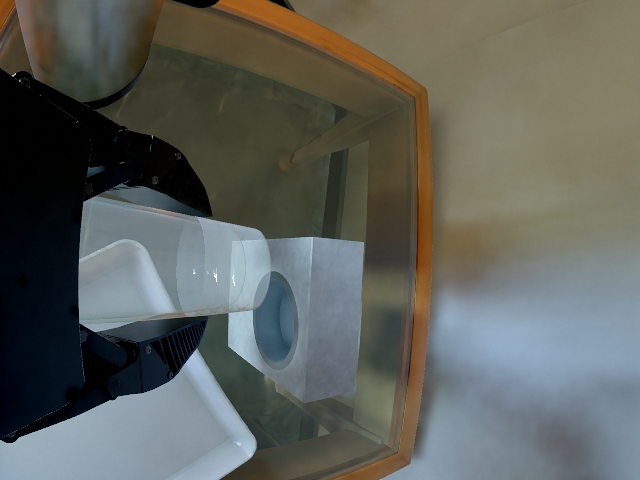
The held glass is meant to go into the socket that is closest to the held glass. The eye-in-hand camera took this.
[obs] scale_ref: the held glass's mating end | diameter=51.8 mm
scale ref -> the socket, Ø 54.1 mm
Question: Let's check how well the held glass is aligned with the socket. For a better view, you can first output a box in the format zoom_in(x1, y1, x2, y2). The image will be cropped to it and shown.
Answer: zoom_in(70, 70, 460, 460)
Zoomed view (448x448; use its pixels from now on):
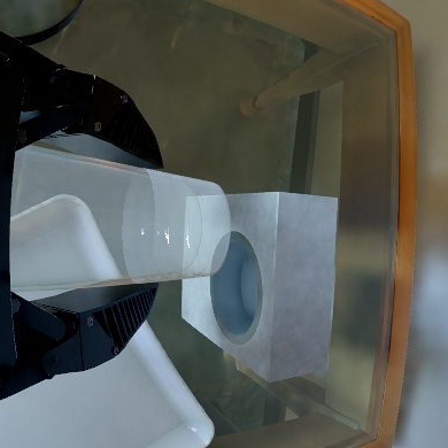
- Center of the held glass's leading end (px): (208, 229)
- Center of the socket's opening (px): (232, 288)
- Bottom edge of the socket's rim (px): (233, 335)
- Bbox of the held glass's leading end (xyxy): [189, 182, 232, 275]
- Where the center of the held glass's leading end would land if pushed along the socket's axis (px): (238, 230)
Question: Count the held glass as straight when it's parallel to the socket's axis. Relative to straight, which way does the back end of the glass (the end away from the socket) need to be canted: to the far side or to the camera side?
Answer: Far side
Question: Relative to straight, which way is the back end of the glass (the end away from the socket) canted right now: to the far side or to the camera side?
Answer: Camera side
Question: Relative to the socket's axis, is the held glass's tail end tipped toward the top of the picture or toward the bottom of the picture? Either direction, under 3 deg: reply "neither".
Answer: neither
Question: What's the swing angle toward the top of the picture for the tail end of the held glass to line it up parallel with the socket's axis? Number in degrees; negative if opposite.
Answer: 0
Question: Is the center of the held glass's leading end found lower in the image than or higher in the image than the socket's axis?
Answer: Higher
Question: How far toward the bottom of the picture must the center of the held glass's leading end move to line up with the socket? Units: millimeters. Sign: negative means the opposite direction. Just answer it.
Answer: 32.0
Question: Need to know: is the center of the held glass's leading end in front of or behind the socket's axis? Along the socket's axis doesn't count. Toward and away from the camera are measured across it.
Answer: In front
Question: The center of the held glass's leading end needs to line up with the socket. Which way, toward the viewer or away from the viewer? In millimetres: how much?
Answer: 7.6 mm away
